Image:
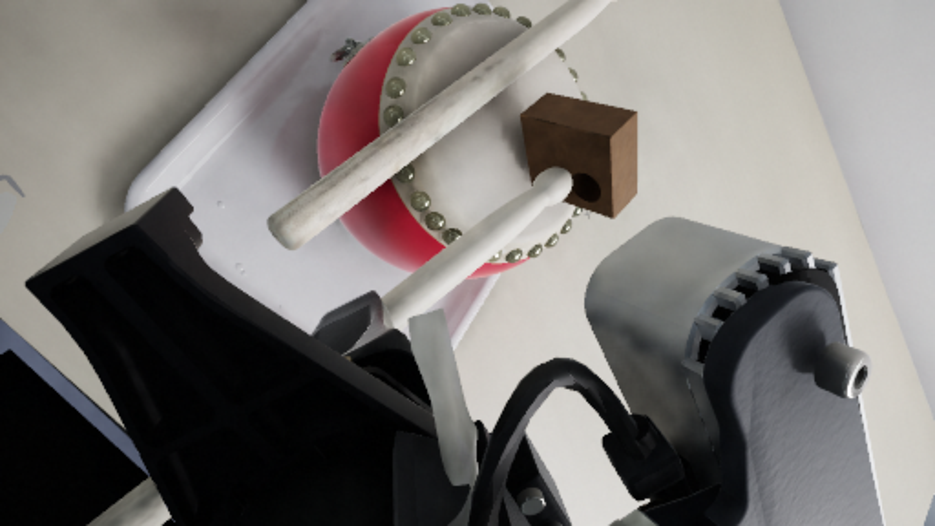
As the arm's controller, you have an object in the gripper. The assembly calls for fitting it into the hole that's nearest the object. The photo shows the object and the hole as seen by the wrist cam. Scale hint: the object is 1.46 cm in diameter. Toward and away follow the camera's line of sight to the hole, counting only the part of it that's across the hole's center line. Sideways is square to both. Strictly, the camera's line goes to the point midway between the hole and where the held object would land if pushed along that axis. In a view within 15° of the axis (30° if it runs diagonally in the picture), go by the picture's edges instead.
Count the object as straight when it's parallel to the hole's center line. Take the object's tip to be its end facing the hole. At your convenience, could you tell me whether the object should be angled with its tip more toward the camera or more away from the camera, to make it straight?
Away
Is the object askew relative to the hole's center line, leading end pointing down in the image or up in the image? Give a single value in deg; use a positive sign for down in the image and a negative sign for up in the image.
5
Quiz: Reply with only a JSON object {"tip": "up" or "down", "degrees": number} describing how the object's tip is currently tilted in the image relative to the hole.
{"tip": "down", "degrees": 5}
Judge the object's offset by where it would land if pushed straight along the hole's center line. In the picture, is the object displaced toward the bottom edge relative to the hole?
No
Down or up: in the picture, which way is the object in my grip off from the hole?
up
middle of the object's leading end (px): (567, 174)
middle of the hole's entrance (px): (585, 187)
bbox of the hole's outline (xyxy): [570, 172, 601, 202]
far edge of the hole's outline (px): (577, 195)
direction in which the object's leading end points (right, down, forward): [0.74, -0.59, 0.33]
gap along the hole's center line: 2 mm
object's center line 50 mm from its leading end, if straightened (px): (494, 244)
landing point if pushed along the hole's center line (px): (570, 170)
